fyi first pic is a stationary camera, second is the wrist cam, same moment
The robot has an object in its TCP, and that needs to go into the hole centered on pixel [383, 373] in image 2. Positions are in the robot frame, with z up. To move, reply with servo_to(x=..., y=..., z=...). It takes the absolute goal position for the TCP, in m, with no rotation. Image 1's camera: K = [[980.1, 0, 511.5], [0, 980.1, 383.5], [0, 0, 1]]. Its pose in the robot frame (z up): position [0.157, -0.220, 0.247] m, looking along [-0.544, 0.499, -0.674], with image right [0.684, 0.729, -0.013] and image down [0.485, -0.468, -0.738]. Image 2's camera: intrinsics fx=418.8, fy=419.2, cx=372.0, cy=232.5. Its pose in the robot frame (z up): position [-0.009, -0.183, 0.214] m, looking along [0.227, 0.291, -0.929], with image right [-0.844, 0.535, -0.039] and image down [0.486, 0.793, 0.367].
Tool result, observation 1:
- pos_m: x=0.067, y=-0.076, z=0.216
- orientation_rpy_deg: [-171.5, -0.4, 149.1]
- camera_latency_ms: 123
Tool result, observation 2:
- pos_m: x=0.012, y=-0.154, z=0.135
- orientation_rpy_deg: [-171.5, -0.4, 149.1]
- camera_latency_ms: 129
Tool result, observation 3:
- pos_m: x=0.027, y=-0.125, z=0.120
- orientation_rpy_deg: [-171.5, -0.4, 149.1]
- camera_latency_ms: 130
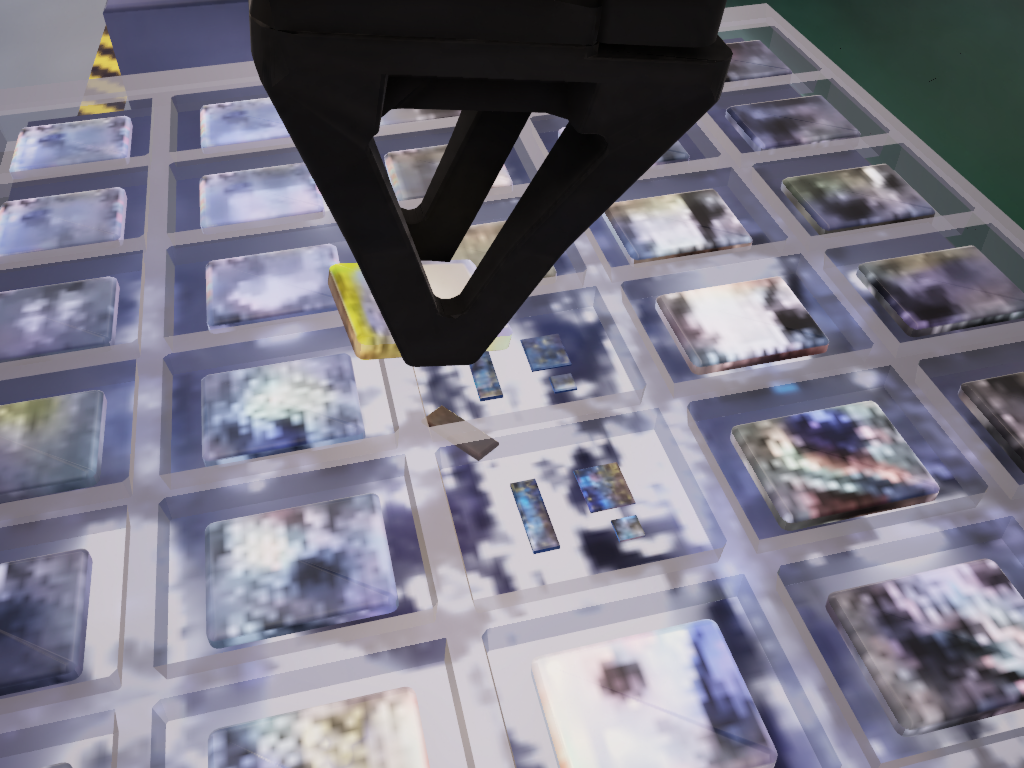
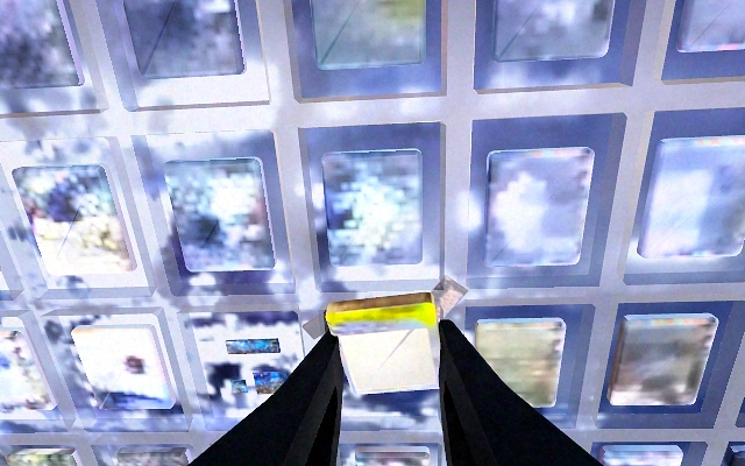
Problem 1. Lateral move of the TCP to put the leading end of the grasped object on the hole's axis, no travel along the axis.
servo_to(x=0.040, y=-0.108, z=0.120)

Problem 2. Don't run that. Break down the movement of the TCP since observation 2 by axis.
x=0.015, y=0.029, z=-0.015

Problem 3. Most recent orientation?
[-171.5, -0.4, 149.1]

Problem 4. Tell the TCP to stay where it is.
servo_to(x=0.027, y=-0.125, z=0.120)
